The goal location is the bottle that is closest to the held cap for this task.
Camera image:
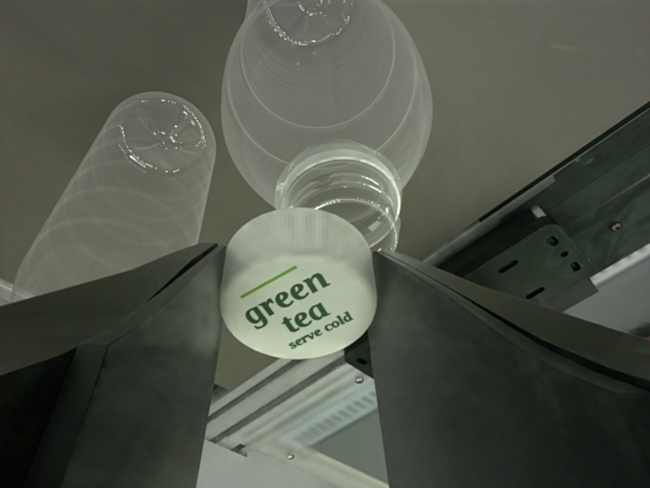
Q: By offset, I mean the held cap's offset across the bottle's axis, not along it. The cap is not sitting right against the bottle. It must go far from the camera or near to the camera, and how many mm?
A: Far from the camera, by 3 mm.
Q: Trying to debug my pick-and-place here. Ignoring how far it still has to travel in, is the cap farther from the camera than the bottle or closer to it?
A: Closer
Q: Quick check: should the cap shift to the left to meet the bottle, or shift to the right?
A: It should shift to the right.
